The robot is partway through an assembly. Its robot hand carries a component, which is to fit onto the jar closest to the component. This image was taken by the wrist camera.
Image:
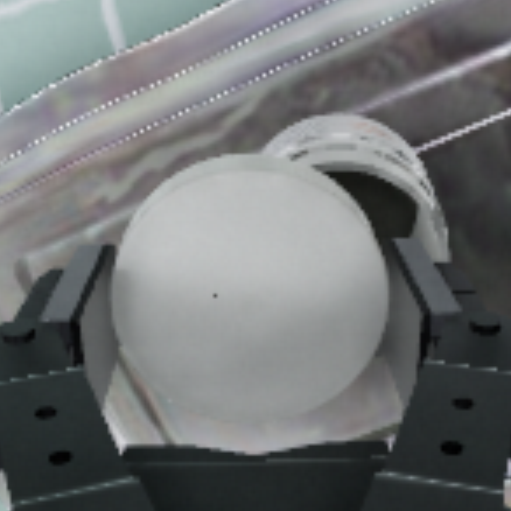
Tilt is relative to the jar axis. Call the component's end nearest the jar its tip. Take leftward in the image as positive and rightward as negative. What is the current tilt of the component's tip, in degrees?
5°

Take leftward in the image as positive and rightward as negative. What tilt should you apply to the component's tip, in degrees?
-5°

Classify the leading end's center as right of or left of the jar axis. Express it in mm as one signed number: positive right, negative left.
-18

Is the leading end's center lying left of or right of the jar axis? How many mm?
18 mm left
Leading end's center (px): (249, 282)
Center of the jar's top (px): (341, 267)
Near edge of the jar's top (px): (352, 161)
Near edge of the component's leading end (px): (257, 153)
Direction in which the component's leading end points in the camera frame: [-0.03, -0.36, 0.93]
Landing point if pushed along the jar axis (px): (253, 265)
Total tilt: 5 degrees
